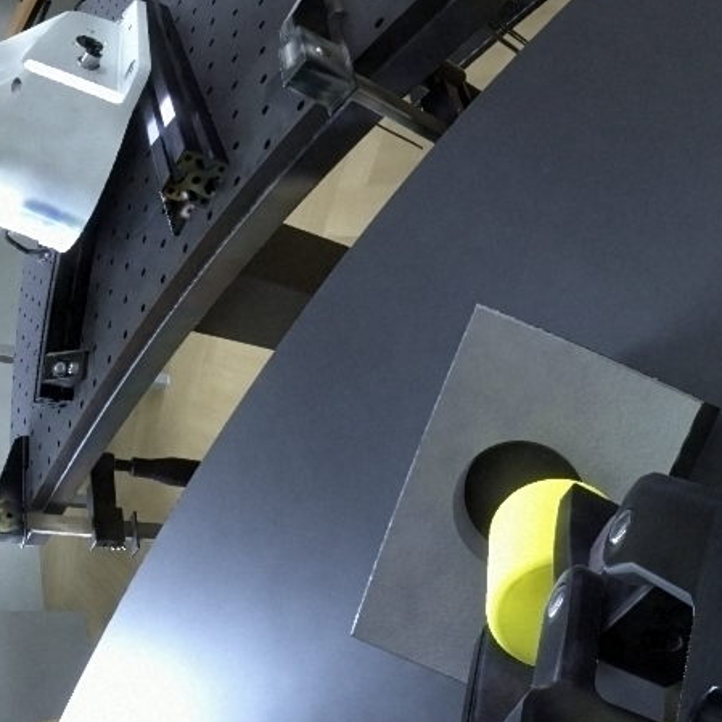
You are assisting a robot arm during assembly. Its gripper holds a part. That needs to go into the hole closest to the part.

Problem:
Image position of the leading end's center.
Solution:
[556, 538]
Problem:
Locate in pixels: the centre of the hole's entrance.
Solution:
[519, 508]
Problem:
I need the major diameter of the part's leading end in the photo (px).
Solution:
134 px
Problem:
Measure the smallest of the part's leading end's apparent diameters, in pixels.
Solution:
113 px
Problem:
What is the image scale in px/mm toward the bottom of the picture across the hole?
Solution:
4.1
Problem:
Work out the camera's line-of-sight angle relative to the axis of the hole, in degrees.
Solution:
13°
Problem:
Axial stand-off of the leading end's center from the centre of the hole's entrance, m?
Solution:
Hard to tell when looking along the axis: roughly 0.0000 to 0.0200 m. A look from the side would help.
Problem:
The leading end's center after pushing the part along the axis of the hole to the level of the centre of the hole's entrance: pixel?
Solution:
[558, 529]
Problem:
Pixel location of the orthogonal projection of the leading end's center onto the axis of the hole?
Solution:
[516, 515]
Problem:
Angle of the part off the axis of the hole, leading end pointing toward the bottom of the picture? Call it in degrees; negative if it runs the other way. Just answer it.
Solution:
-18
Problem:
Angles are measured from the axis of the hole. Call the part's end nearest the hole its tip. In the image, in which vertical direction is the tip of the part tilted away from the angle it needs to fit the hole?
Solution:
Up
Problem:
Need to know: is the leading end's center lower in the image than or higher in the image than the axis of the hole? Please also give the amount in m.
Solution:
Lower, 0.0053 m
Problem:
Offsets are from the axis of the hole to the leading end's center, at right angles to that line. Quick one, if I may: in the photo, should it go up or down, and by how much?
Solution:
Up, 5.3 mm
